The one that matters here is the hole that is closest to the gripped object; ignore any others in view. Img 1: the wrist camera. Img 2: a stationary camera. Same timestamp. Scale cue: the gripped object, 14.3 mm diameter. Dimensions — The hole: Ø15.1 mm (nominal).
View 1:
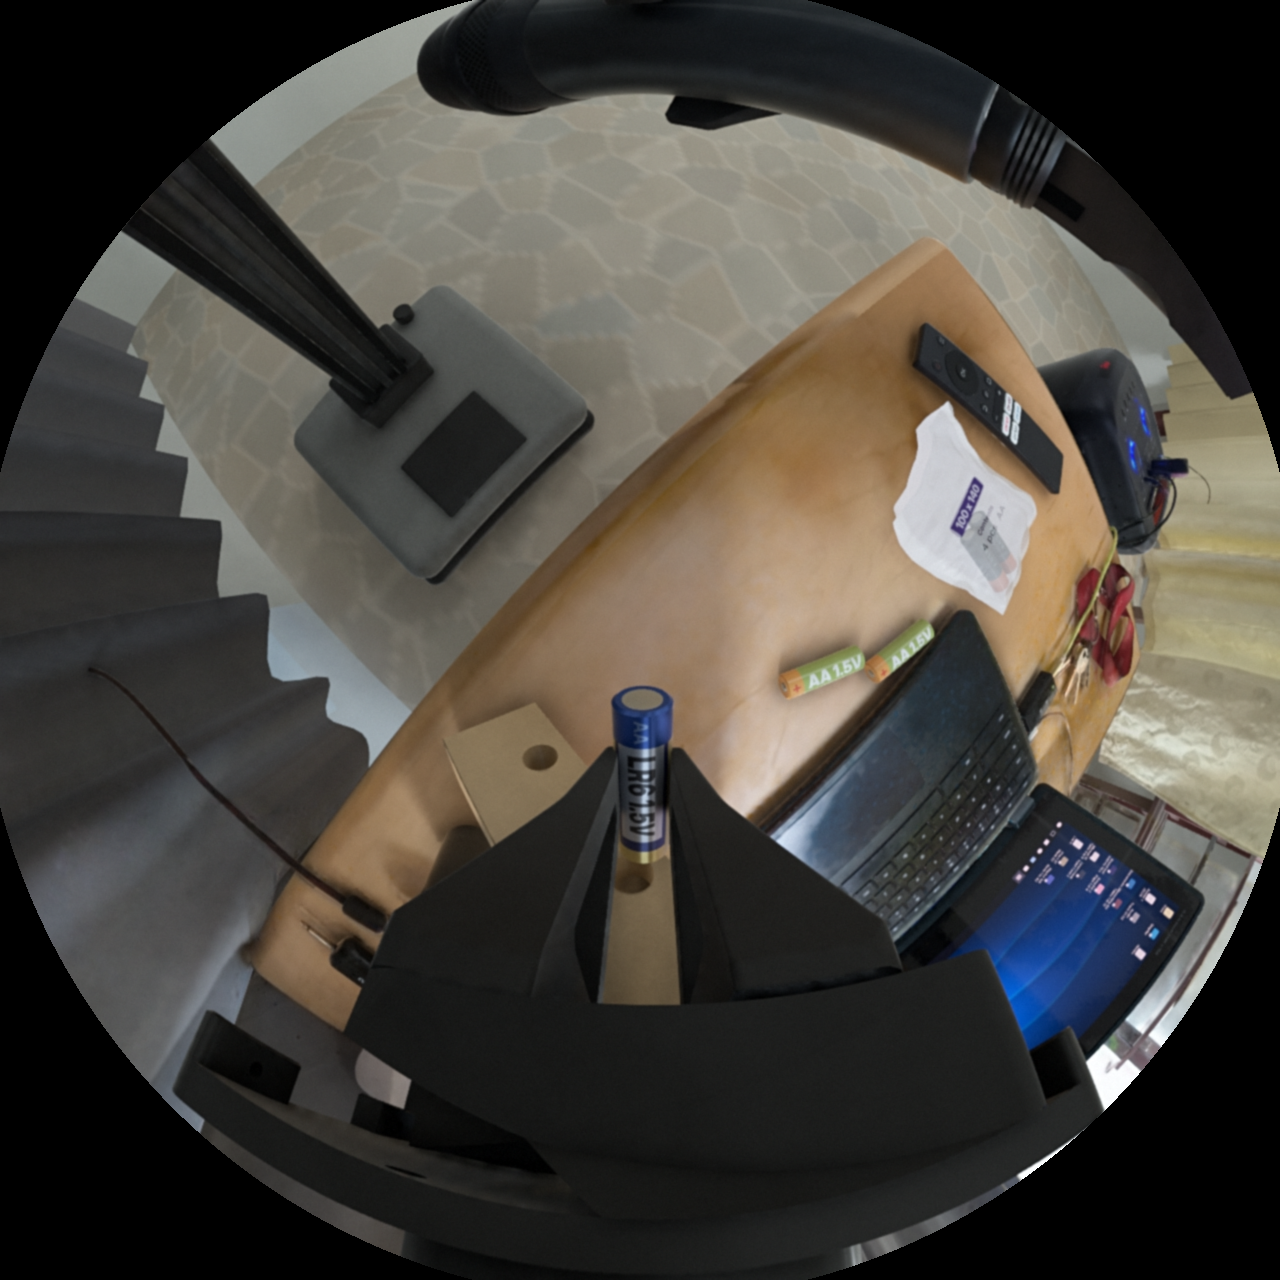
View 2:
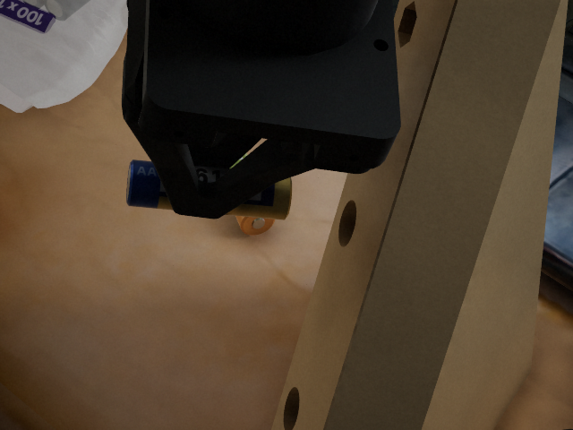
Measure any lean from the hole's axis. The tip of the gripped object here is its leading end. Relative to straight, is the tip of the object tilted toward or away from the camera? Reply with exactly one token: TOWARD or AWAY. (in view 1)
TOWARD
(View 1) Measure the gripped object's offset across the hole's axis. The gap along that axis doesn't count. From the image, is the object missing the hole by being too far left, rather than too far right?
No
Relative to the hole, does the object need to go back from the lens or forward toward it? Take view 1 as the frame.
Back from the lens, 2.1 mm.
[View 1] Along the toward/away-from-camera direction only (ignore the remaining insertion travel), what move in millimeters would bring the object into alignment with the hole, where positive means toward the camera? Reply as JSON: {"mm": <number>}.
{"mm": -2.1}
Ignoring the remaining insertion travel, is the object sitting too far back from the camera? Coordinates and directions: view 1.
No.
